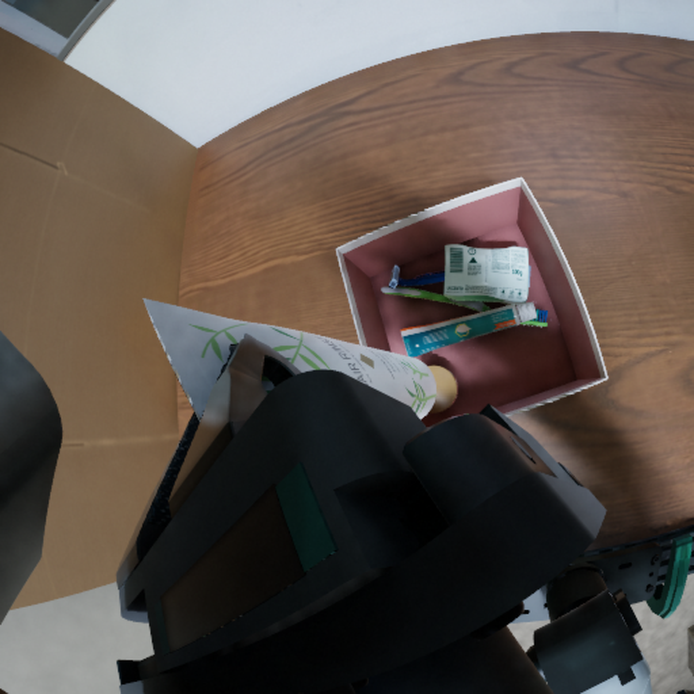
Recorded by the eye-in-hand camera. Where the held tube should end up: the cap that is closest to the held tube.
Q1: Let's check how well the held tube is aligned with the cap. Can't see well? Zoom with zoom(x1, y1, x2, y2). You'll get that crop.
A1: zoom(200, 250, 500, 550)
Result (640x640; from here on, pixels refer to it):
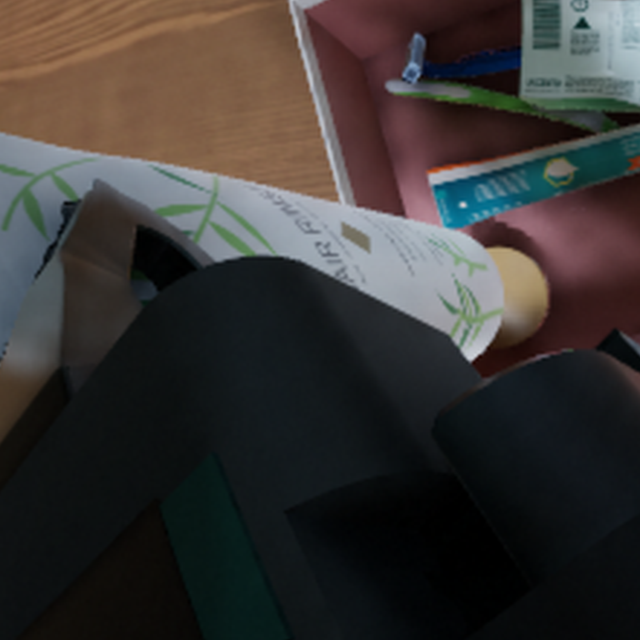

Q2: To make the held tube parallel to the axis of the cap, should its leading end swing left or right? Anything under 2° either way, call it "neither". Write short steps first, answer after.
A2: Leading end at [436, 299]
50 mm back along its center line: [380, 297]
If it were straight, that would be at [393, 299]
The difference has a component of 12.8 px left
At about 3.42 px/mm, that's 12.8 / 3.42 = 3.7 mm
Its tail end leans asin(3.7 / 50) = 4° that way, so its leading end points right
Answer: Left

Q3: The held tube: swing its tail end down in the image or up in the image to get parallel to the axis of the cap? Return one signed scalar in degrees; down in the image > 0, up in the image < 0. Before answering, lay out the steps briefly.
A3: Leading end at [436, 299]
50 mm back along its center line: [380, 297]
If it were straight, that would be at [393, 299]
The difference has a component of 1.3 px up in the image
At about 3.57 px/mm, that's 1.3 / 3.57 = 0.4 mm
Its tail end leans asin(0.4 / 50) = 0° that way
Answer: 0
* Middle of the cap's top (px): [497, 297]
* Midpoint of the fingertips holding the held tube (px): [97, 237]
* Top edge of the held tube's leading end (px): [435, 229]
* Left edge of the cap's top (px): [447, 298]
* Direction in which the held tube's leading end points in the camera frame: [0.47, 0.12, 0.88]
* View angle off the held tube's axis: 18°

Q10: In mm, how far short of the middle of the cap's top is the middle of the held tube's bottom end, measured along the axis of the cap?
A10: Unclear from nearly end-on: about 68 to 103 mm. A side view would settle it.
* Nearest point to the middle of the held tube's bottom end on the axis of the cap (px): [453, 296]
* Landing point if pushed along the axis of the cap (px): [484, 299]
